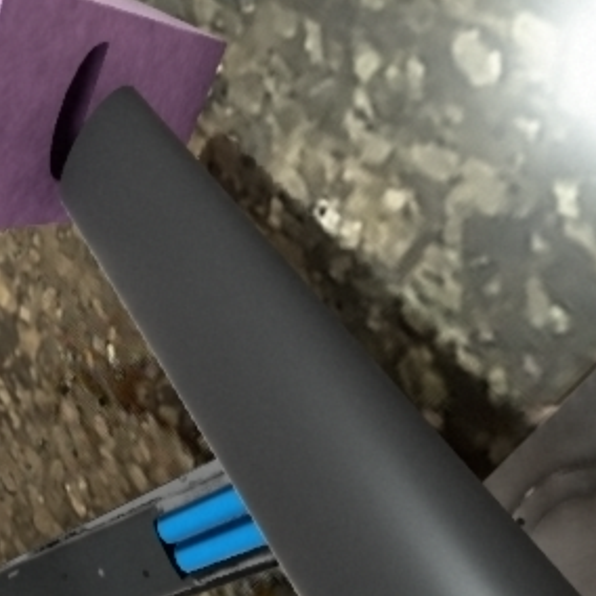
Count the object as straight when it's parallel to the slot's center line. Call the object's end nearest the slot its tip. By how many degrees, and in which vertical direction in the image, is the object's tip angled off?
15° up

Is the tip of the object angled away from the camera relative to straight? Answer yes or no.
yes

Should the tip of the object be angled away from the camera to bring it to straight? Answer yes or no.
no

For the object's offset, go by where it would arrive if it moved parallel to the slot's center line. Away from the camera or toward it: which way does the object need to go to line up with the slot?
toward

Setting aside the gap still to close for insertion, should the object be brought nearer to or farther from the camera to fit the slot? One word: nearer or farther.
nearer

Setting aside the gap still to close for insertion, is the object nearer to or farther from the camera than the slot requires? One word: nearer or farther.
farther

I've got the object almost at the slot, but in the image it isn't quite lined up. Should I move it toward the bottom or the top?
top

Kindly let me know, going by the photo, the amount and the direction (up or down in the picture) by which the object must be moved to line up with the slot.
Up, 5.1 mm
